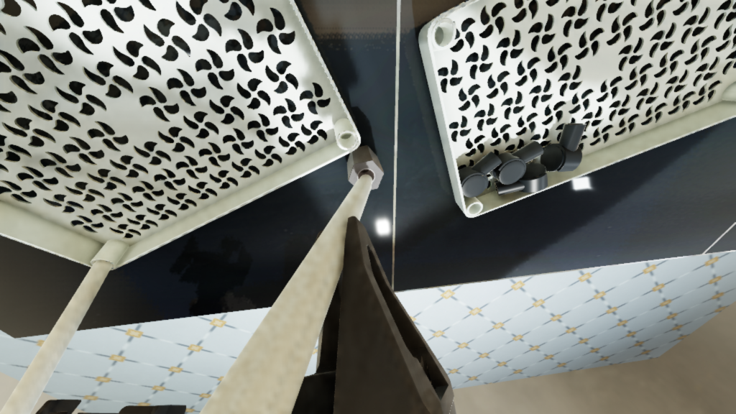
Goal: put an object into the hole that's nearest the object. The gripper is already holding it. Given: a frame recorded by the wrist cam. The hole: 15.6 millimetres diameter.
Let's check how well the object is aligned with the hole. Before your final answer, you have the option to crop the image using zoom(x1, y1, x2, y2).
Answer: zoom(310, 140, 410, 240)
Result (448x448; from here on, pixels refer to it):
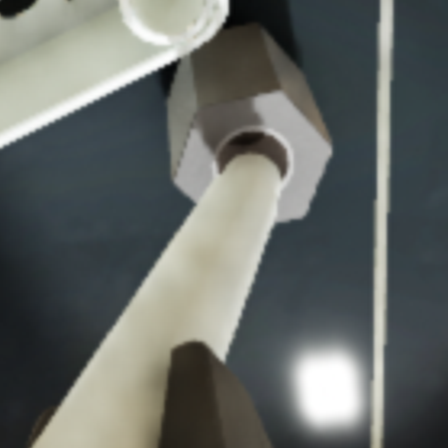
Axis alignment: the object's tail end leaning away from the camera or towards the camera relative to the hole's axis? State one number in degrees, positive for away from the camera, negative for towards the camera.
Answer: -14
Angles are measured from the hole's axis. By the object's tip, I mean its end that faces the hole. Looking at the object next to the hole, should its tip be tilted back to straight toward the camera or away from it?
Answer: Its tip should be tilted back toward the camera.
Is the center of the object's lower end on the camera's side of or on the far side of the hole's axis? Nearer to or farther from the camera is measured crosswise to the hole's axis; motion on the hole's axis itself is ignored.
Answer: far side
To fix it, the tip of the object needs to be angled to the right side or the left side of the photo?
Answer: It needs to be angled to the left side.
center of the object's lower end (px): [252, 182]
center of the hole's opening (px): [253, 164]
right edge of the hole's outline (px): [288, 156]
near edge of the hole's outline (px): [245, 131]
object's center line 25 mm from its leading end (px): [236, 214]
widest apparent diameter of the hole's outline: 73 px
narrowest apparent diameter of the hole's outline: 66 px
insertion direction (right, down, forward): [-0.11, -0.53, 0.84]
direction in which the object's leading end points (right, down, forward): [0.11, -0.35, 0.93]
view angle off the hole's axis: 25°
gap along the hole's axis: 4.1 mm
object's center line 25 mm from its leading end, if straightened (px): [265, 238]
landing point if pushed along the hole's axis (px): [250, 173]
